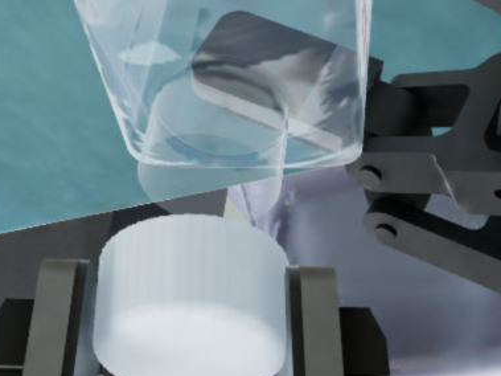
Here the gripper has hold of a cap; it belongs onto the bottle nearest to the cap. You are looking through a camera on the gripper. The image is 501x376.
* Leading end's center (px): (194, 266)
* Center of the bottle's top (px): (221, 108)
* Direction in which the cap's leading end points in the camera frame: [0.02, -0.85, 0.53]
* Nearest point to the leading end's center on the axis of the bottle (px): (191, 267)
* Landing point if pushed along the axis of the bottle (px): (224, 107)
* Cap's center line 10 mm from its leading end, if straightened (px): (184, 322)
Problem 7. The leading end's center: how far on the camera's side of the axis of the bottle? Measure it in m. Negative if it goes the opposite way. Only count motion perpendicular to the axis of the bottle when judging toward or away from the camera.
0.0004
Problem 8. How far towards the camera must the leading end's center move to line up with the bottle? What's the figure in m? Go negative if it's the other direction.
-0.0004
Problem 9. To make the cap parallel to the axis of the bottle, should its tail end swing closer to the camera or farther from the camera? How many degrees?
1 degree closer
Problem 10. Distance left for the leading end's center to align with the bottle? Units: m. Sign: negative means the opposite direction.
0.0004
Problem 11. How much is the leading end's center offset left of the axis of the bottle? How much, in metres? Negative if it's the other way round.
-0.0004
